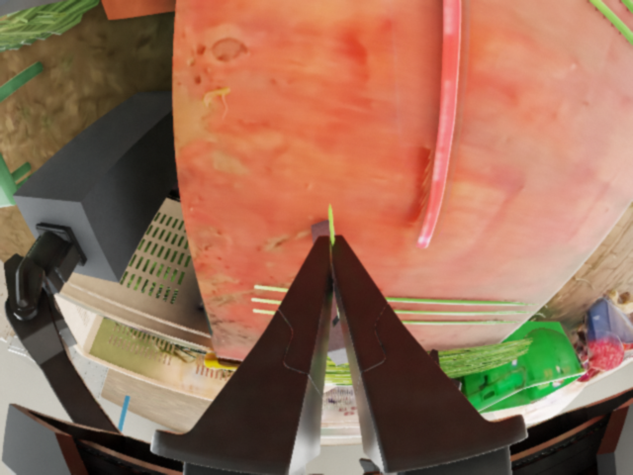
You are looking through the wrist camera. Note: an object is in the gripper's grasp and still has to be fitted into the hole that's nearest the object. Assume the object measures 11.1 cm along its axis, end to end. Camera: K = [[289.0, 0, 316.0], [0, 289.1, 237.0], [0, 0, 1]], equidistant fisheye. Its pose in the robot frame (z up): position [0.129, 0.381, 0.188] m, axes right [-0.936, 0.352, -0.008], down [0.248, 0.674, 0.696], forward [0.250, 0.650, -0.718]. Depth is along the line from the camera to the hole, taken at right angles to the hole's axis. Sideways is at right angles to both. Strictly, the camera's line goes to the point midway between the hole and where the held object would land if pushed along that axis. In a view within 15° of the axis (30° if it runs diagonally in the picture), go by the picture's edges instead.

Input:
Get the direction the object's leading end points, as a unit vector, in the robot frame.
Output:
[0.26, 0.93, -0.26]
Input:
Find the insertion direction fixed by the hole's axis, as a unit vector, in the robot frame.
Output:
[0.00, 1.00, 0.00]
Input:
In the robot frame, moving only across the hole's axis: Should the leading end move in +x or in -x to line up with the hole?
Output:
+x
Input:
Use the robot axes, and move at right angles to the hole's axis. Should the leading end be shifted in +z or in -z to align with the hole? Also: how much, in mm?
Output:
0.5 mm +z
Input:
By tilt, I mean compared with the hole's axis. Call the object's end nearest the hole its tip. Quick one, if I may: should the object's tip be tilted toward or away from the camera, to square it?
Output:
Toward
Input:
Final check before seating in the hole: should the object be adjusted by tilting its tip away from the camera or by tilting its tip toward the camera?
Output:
It should be adjusted by tilting its tip 20° toward the camera.
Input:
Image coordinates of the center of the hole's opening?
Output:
[335, 320]
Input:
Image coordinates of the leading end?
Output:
[338, 317]
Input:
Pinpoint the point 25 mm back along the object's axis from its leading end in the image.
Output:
[338, 305]
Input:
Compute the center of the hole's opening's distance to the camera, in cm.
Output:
18.3 cm
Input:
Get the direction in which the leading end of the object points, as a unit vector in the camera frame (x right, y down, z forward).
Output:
[0.09, 0.51, 0.85]
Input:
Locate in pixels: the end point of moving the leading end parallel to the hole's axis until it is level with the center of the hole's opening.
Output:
[340, 319]
